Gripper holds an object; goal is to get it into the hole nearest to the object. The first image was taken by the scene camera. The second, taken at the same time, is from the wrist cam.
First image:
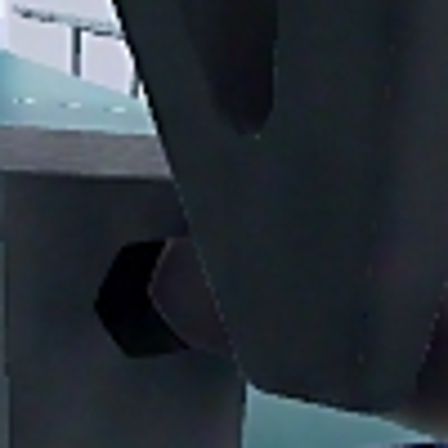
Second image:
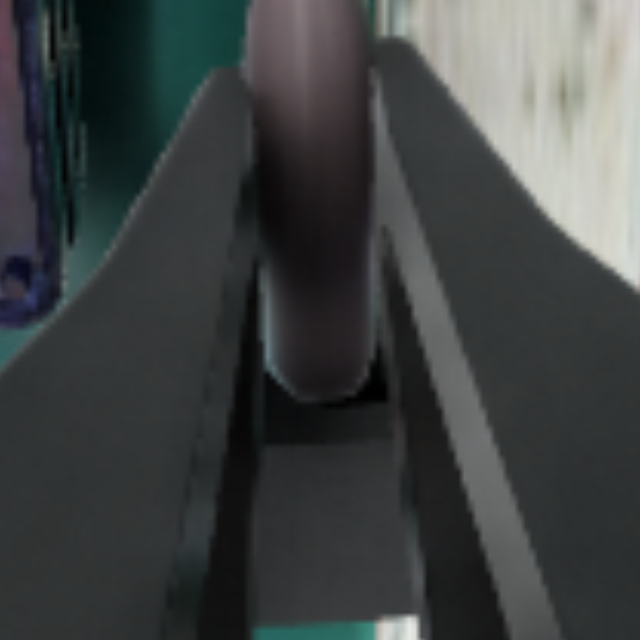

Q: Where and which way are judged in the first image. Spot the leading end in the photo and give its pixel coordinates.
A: (190, 284)

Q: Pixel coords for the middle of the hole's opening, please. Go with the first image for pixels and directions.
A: (156, 299)

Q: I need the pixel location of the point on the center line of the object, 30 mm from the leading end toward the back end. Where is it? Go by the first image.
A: (387, 334)

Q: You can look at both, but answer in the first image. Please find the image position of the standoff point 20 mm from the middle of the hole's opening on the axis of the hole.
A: (256, 379)

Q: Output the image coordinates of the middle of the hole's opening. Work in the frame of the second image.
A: (349, 369)

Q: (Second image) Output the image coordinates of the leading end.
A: (321, 373)

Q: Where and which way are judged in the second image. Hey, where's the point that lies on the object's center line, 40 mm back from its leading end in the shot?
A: (311, 45)

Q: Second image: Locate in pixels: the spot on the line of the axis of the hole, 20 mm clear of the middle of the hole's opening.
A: (348, 202)

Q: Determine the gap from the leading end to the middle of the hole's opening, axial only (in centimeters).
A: 0.1 cm

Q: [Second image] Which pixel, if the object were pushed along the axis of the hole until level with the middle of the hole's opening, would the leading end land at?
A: (322, 383)

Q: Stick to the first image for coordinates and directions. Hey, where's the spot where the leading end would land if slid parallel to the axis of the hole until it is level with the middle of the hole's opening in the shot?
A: (185, 280)

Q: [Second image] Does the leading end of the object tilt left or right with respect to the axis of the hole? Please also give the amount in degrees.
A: 0°

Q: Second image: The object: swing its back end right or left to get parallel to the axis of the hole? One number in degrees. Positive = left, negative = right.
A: 0

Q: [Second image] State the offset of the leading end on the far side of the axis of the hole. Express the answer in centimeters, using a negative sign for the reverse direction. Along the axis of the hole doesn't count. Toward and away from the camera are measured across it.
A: -0.2

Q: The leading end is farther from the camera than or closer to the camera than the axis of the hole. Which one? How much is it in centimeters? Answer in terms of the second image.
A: closer, 0.2 cm

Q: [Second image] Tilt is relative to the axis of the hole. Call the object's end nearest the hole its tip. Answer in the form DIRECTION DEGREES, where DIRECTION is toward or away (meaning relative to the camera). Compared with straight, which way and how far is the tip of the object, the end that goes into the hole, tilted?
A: away 10

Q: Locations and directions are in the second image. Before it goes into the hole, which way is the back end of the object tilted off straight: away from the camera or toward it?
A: The back end is tilted 10° toward the camera.

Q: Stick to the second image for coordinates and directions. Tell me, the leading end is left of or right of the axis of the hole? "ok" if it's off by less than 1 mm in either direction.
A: left

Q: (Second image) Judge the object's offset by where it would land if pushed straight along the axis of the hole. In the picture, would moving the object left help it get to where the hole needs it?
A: No

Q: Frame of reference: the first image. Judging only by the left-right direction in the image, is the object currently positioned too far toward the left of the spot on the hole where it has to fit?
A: No
